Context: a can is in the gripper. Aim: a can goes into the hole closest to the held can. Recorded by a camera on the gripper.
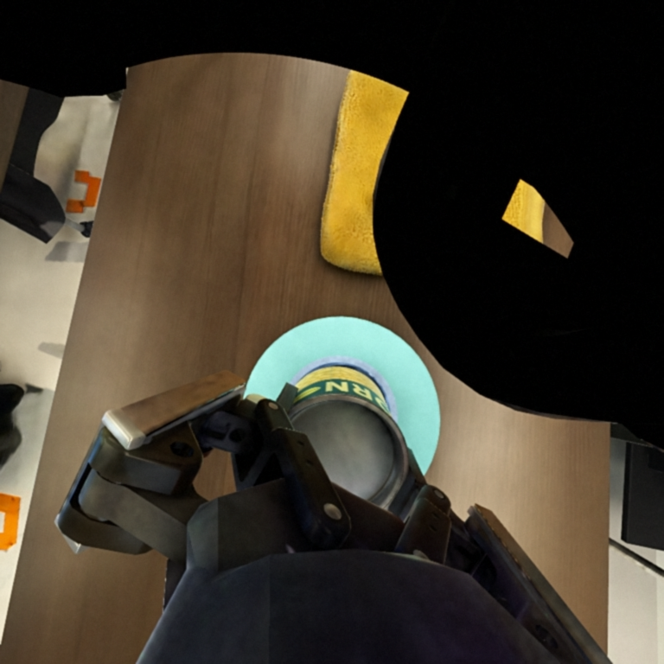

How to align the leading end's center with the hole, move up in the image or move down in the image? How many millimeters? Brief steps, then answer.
Leading end at (335,416), hole at (337,414)
Gap along the axis ≈ 9.7 mm
Pushed straight in, it lands at (337,414)
Its miss has a component of 0.3 px down in the image
Scale that way ≈ 1.58 px/mm
Offset = 0.3 / 1.58 = 0.2 mm
So: Up, 0.2 mm
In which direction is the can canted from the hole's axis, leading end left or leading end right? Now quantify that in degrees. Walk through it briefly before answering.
Leading end at (335,416)
50 mm back along its center line: (336,457)
If it were straight, that would be at (326,427)
The difference has a component of 9.1 px right
At about 2.1 px/mm, that's 9.1 / 2.1 = 4.3 mm
Its tail end leans asin(4.3 / 50) = 5° that way, so its leading end points left
So: Left, 5°
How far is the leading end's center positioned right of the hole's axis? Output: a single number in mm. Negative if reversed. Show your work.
Leading end at (335,416), hole at (337,414)
Gap along the axis ≈ 9.7 mm
Pushed straight in, it lands at (337,414)
Its miss has a component of 0.7 px left
Scale that way ≈ 1.53 px/mm
Offset = 0.7 / 1.53 = 0.5 mm
So: -0.5
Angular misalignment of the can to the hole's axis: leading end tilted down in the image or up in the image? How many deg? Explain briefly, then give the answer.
Leading end at (335,416)
50 mm back along its center line: (336,457)
If it were straight, that would be at (326,427)
The difference has a component of 30.7 px down in the image
At about 2.19 px/mm, that's 30.7 / 2.19 = 14.0 mm
Its tail end leans asin(14.0 / 50) = 16° that way, so its leading end points up in the image
So: Up, 16°
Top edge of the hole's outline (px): (337,362)
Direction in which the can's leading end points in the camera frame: [0.01, -0.14, 0.99]
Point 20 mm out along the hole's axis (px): (335,417)
